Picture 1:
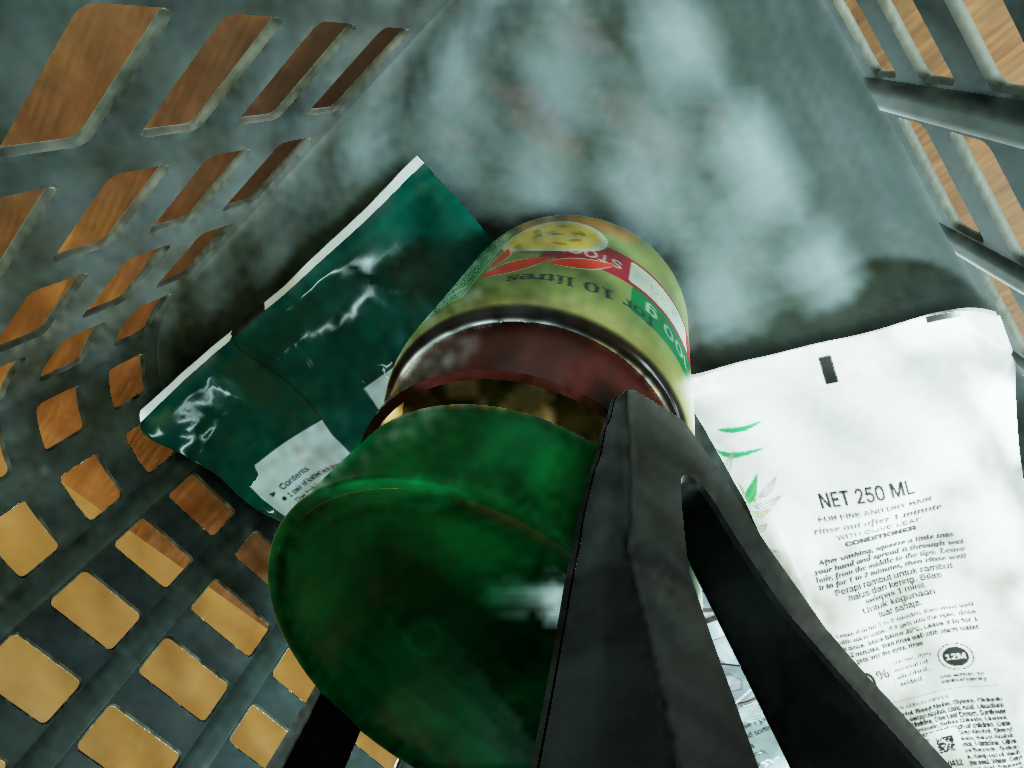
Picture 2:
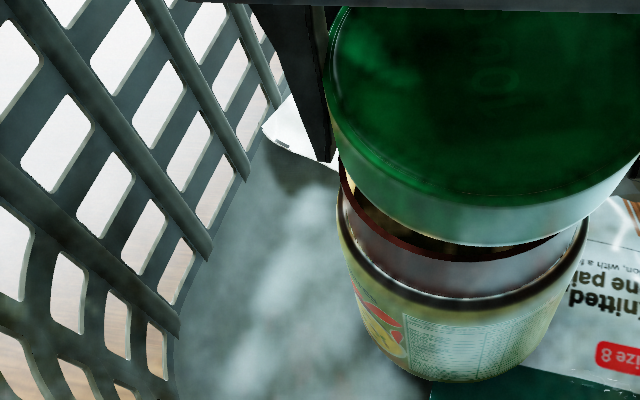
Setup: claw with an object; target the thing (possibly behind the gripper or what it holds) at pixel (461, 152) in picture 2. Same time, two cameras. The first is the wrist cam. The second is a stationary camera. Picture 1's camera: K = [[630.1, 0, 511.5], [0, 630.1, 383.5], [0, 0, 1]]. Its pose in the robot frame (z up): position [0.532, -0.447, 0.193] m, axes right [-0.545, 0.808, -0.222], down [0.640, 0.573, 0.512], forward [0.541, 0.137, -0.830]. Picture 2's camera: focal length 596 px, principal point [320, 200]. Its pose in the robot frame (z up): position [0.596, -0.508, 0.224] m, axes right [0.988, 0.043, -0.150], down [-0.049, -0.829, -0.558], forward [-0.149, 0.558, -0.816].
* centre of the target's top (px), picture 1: [508, 511]
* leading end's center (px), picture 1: [504, 571]
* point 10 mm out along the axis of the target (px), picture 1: [494, 551]
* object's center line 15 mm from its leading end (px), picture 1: [470, 638]
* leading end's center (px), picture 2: [478, 111]
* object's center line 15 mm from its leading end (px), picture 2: [485, 69]
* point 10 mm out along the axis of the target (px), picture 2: [463, 124]
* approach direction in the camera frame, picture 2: [0.15, 0.56, 0.82]
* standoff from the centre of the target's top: 9.1 mm
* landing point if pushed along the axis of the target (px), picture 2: [475, 137]
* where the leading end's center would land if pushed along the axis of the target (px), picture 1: [515, 534]

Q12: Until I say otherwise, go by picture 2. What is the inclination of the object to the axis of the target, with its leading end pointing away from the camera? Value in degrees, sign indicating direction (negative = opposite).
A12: 7

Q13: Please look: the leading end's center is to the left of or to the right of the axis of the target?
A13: right

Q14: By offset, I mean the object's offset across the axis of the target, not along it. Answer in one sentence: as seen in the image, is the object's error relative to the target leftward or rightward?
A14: Its error is rightward.

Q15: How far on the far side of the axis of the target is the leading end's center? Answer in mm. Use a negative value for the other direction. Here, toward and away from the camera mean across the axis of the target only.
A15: 4.7

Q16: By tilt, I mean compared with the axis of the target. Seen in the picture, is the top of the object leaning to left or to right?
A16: right

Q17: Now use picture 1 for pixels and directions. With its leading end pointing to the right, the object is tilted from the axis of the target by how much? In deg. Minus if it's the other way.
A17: 8

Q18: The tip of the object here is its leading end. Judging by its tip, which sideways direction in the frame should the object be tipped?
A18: Left
